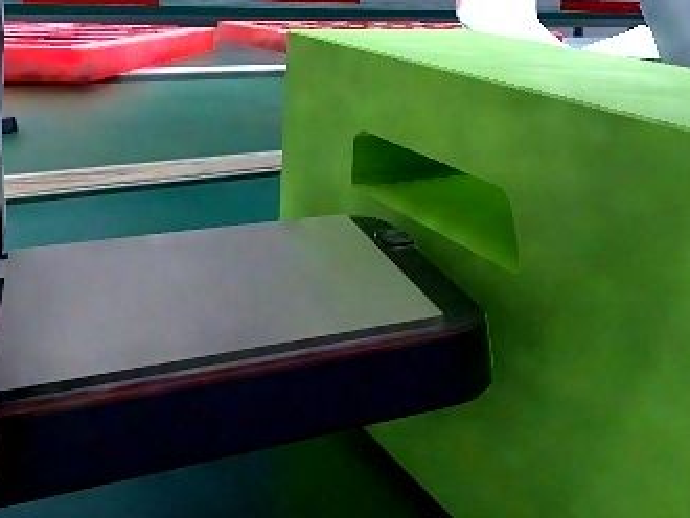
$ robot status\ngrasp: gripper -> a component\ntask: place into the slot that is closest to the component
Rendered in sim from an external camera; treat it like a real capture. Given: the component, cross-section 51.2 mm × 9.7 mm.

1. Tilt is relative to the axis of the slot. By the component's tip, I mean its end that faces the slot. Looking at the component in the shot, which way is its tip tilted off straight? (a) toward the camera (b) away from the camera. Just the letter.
a
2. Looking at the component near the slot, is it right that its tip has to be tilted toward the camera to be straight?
No
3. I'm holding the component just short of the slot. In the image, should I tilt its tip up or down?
Up
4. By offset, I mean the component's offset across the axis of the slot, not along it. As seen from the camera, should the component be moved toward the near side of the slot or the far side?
far
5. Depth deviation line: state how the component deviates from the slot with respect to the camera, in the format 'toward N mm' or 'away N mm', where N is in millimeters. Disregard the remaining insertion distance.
toward 7 mm
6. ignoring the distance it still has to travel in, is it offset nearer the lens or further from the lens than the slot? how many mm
nearer the lens, 7 mm
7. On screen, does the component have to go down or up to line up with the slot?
Up
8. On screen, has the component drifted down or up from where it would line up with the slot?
Down
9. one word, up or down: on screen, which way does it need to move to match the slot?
up
